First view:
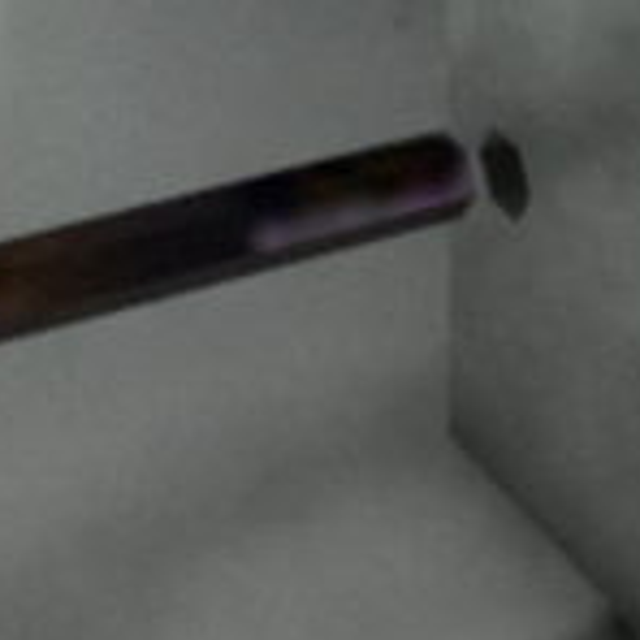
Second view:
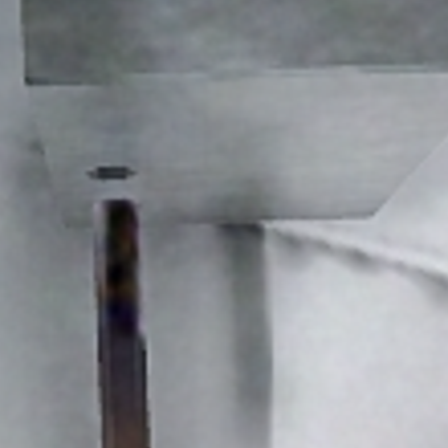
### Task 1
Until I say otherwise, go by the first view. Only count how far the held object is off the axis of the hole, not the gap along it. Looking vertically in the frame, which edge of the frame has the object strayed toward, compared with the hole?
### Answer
The top edge

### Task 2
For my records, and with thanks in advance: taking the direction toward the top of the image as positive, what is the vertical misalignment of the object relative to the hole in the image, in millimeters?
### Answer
+1 mm

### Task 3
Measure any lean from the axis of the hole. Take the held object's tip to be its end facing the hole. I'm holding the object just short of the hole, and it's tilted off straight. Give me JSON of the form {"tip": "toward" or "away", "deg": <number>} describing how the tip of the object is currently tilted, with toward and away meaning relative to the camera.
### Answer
{"tip": "away", "deg": 3}

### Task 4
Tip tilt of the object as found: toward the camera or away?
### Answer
As found, the tip is tilted 3° away from the camera.

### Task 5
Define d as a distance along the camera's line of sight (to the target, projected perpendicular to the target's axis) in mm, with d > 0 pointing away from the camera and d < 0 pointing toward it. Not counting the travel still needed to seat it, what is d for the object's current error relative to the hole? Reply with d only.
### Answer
-1

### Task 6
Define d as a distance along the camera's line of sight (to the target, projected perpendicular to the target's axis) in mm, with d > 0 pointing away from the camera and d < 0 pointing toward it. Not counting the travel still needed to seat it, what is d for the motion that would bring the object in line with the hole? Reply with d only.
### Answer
1

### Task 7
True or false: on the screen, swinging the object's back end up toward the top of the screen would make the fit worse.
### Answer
True
